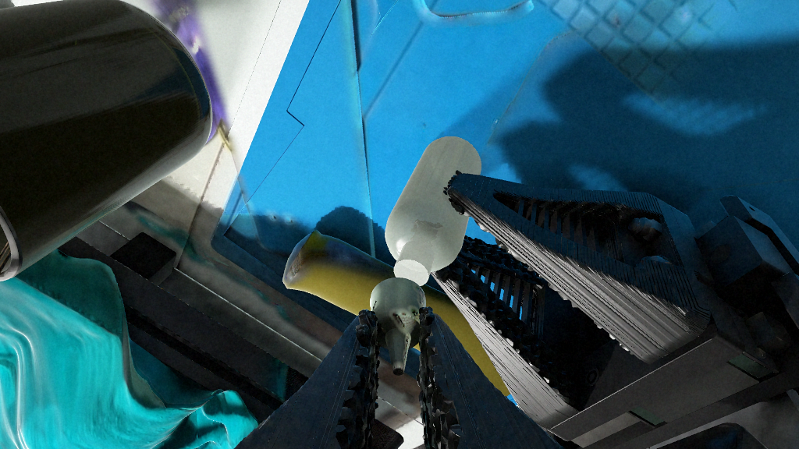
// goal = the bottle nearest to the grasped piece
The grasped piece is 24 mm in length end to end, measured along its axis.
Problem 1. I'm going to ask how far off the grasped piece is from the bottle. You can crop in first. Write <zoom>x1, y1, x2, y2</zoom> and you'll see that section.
<zoom>300, 220, 490, 410</zoom>
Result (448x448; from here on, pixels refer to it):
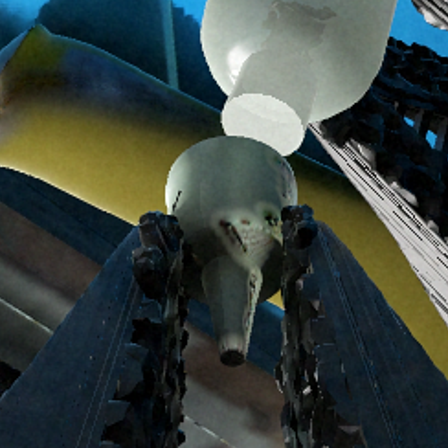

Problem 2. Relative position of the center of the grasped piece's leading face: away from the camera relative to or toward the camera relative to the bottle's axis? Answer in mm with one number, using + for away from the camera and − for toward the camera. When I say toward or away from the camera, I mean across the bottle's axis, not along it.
-3.1

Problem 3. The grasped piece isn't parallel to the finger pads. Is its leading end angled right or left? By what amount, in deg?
0°

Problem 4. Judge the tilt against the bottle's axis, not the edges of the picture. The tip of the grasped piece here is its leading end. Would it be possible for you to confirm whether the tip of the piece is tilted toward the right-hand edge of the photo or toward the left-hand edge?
It is tilted toward the left-hand edge.

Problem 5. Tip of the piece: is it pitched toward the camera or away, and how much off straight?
Away, 11°

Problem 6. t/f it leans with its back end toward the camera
true
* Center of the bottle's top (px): (262, 126)
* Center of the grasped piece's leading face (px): (231, 188)
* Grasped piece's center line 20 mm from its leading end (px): (231, 325)
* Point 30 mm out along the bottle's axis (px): (189, 321)
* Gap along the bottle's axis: 14.1 mm
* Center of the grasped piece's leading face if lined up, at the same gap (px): (231, 207)
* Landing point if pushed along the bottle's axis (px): (262, 107)
